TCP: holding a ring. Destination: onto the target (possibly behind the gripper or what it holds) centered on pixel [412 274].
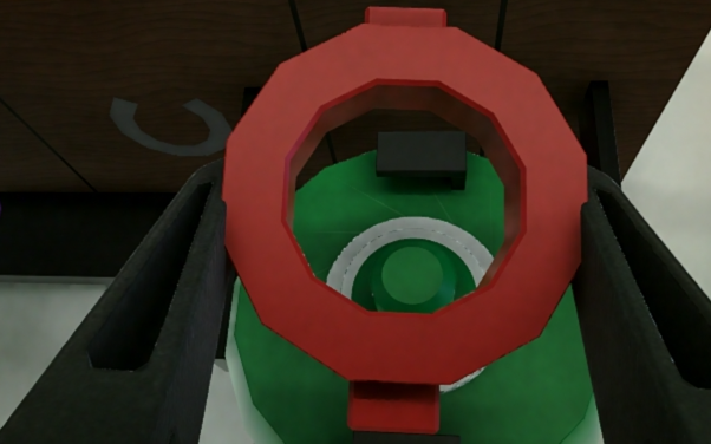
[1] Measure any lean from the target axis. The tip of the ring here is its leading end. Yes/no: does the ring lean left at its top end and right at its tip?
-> no
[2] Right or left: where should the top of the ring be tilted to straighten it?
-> left
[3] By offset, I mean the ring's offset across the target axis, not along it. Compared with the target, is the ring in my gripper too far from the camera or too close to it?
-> It's too far from the camera.
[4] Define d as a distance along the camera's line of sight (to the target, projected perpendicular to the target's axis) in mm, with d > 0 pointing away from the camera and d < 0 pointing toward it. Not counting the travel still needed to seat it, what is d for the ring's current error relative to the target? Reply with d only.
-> 2.4
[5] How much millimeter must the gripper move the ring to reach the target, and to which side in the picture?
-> 1.7 mm to the right
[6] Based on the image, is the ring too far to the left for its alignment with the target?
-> Yes
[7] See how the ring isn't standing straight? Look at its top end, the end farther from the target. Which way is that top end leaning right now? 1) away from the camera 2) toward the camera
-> 2
